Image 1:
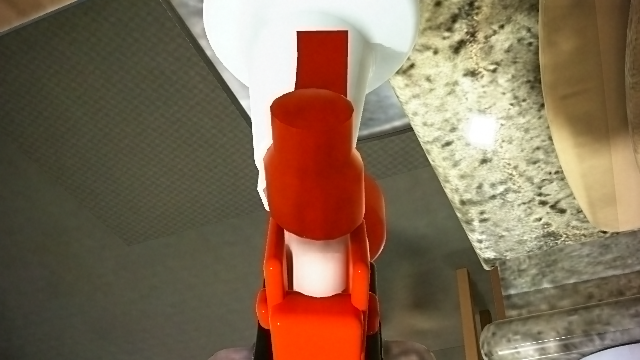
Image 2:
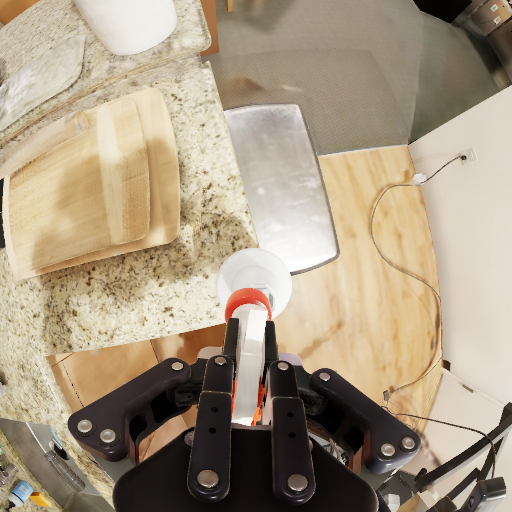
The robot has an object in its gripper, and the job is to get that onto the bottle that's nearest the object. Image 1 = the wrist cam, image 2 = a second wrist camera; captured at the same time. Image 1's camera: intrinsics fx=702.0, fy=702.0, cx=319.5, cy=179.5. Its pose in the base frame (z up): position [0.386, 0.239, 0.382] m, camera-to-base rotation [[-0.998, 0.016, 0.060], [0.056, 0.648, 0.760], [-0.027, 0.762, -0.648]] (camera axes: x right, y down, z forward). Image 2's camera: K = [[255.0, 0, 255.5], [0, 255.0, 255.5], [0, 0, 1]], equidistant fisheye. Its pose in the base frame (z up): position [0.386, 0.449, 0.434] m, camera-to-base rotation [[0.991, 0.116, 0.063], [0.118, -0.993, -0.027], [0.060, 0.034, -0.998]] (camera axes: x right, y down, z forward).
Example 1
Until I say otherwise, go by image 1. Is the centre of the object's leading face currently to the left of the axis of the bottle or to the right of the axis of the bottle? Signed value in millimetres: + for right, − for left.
8.8

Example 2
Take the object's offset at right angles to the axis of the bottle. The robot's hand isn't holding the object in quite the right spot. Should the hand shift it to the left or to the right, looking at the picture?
It should shift it to the left.

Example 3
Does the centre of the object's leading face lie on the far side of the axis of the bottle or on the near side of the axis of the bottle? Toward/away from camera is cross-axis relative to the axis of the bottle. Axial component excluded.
Near side

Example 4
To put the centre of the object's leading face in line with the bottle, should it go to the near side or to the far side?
Far side

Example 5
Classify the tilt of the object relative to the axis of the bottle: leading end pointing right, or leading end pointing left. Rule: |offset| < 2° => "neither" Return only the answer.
neither

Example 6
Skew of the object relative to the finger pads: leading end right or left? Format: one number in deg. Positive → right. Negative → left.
1

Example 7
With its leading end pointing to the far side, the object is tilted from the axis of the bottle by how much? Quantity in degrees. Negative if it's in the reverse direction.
13
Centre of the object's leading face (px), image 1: [329, 206]
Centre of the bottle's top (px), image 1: [301, 195]
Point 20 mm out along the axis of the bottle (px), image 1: [298, 248]
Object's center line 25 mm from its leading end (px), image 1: [327, 263]
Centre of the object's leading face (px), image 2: [248, 308]
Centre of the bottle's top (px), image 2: [260, 304]
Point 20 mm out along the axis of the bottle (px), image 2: [262, 310]
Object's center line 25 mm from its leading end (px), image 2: [248, 325]
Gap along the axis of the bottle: 6.7 mm
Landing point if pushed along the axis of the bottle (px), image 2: [247, 306]
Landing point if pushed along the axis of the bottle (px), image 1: [330, 189]
